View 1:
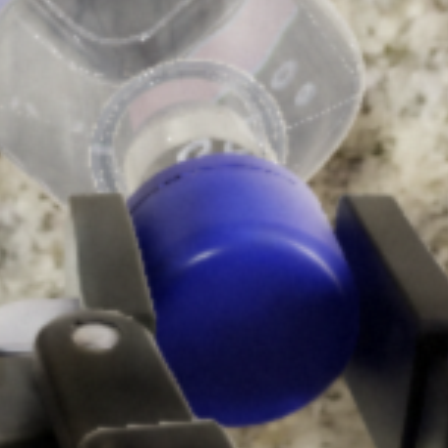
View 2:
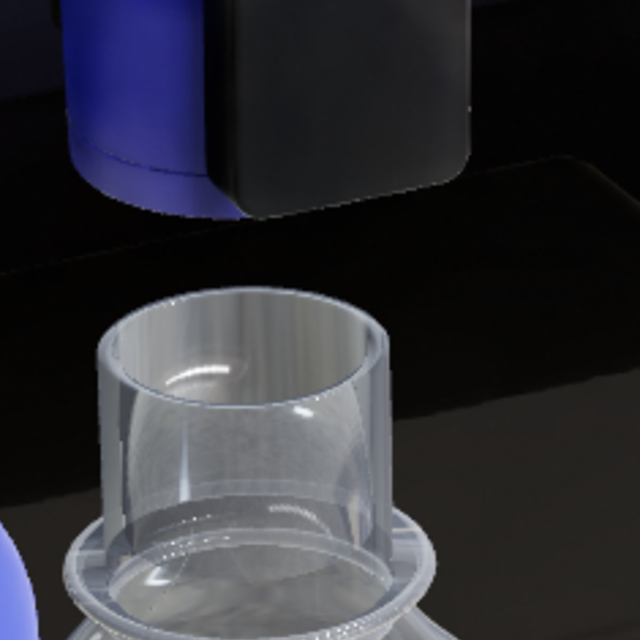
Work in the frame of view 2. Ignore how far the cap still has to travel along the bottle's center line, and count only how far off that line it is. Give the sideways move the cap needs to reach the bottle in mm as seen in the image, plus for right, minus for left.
-1.0 mm

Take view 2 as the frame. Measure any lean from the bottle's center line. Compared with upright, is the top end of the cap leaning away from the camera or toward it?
toward

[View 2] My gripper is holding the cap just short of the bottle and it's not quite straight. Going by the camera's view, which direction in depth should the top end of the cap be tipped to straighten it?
Away from the camera

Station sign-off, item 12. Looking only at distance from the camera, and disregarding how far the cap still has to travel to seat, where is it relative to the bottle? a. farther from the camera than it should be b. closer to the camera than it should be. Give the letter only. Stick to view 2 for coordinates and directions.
a

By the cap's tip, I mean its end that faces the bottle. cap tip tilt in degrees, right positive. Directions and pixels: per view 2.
2.1

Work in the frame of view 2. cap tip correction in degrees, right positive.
-2.1
